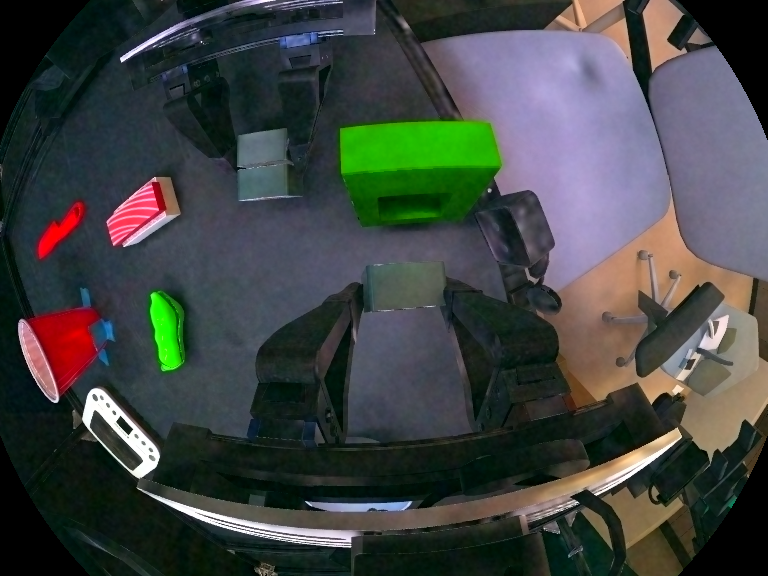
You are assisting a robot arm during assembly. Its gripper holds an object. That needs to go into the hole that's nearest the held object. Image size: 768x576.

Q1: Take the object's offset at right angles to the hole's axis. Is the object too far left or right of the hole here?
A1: left
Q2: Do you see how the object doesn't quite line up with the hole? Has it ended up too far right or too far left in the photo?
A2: It's ended up too far left.
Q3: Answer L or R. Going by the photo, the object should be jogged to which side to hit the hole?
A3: R
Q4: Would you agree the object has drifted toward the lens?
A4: Yes
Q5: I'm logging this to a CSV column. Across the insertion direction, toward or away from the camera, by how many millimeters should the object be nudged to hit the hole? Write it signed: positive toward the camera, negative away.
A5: -3.2
